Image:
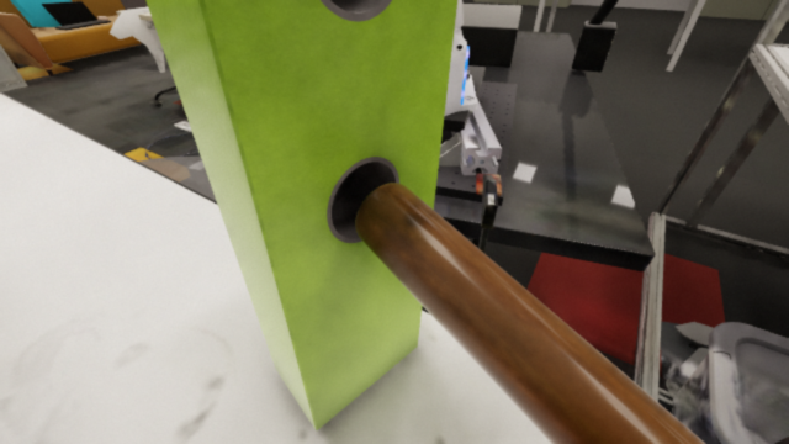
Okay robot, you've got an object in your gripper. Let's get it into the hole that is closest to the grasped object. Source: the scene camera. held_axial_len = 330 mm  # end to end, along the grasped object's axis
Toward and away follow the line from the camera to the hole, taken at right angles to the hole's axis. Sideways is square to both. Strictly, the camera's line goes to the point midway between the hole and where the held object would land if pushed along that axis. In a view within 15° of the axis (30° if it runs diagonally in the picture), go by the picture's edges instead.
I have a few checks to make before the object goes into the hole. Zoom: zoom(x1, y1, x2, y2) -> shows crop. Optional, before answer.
zoom(290, 60, 600, 370)
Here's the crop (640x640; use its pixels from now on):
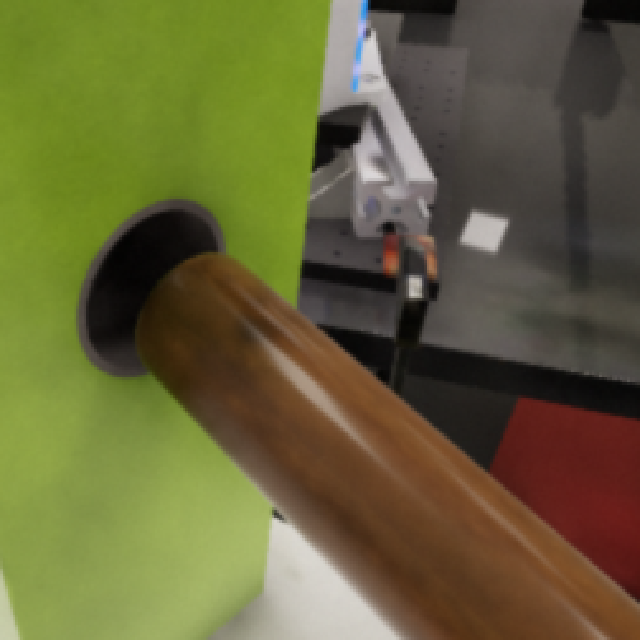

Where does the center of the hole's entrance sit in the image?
(157, 292)

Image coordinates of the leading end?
(184, 305)

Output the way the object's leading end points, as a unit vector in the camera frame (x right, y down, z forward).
[-0.60, -0.58, 0.56]

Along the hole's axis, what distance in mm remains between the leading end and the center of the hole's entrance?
3.3 mm

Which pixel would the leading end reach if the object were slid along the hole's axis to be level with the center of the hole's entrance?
(166, 293)

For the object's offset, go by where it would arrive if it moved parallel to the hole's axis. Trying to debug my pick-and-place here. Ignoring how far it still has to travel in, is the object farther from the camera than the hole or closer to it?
Farther

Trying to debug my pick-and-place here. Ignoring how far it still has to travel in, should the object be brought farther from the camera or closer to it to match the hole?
Closer

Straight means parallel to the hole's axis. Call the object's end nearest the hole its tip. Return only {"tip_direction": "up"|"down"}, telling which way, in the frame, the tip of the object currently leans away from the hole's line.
{"tip_direction": "up"}

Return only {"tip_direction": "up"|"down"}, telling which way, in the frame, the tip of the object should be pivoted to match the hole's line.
{"tip_direction": "down"}

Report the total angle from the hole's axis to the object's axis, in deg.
8

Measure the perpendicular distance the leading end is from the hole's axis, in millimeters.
1.5
